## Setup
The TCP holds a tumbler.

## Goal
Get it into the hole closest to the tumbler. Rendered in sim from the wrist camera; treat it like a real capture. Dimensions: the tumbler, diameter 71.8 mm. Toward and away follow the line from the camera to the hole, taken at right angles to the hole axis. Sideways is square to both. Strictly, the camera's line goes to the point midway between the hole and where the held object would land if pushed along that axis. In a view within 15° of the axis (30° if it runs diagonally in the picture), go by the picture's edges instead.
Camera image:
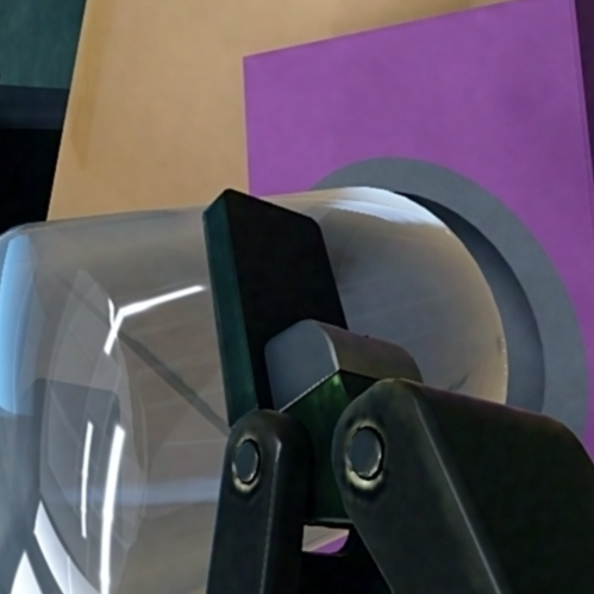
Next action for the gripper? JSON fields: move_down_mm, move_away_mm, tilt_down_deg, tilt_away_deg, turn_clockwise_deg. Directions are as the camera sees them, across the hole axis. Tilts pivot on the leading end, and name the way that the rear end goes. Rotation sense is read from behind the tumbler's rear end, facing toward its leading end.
{"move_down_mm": 3.0, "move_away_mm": 0.0, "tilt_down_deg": 1, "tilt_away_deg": 1, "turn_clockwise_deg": 0}
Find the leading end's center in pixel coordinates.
[365, 335]
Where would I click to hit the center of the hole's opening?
[396, 339]
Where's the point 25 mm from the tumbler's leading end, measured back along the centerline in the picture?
[299, 352]
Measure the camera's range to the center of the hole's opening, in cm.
20.0 cm
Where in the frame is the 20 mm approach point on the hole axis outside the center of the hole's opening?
[349, 354]
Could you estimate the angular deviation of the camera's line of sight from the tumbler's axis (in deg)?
36.6°
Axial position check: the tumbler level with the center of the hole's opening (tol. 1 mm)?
No
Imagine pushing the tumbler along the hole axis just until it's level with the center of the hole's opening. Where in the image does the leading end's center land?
[392, 327]
